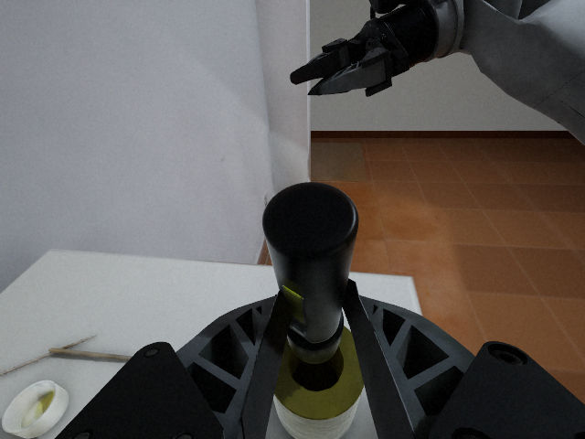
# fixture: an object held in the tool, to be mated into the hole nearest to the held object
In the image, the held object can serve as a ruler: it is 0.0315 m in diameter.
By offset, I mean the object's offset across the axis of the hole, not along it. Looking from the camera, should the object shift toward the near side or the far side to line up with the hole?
Near side
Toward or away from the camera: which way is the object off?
Away from the camera
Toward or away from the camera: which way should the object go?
Toward the camera
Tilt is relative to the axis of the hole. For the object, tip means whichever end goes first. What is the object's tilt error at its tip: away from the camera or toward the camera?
The tip is off by 12° away from the camera.
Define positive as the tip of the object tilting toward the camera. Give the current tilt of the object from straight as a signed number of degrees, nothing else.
-12
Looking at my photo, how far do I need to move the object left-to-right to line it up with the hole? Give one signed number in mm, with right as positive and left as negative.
+1 mm
